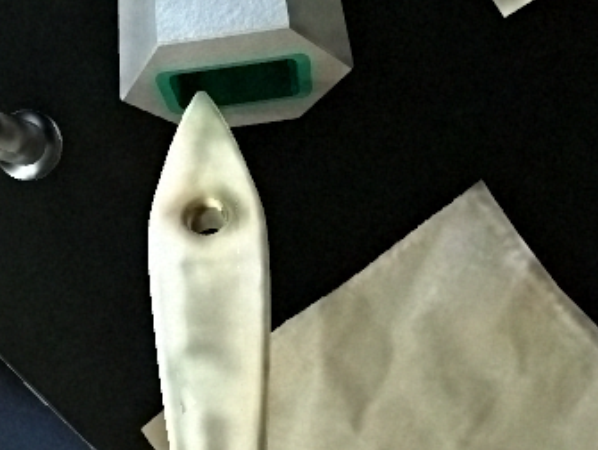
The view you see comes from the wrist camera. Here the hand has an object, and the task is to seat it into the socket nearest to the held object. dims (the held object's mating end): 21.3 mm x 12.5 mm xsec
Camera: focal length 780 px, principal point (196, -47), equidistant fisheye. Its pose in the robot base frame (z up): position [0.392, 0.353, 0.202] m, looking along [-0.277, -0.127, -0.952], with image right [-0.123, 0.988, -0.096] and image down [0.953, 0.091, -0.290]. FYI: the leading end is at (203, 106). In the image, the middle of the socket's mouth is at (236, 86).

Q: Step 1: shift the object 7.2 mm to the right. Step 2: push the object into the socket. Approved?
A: Not yet. Tilt the object's rear end 12° away from the viewer, pivoting on its leading end. Turn it 3° anticlockwise, as seen from its rear end. Then make that move, and slide it straight in.
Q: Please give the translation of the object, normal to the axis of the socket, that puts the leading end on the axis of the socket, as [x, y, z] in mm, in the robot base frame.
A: [-2.0, 7.0, 1.0]
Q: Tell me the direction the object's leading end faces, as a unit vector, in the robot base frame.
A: [-0.84, -0.19, -0.51]
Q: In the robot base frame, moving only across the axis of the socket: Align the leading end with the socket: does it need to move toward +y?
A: yes
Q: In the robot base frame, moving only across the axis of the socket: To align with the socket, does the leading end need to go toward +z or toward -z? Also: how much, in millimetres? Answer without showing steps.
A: 1.0 mm +z
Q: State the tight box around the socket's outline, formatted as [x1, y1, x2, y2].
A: [166, 57, 301, 111]
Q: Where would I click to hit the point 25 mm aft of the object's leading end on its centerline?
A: (209, 211)
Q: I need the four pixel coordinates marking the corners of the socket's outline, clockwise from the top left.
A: (166, 75), (297, 57), (301, 94), (181, 111)
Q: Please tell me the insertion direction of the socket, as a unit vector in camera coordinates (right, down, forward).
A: [-0.07, -0.80, 0.59]
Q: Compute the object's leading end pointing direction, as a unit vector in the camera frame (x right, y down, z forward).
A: [-0.04, -0.66, 0.75]
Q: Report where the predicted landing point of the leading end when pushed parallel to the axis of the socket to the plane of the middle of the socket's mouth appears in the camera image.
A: (202, 92)
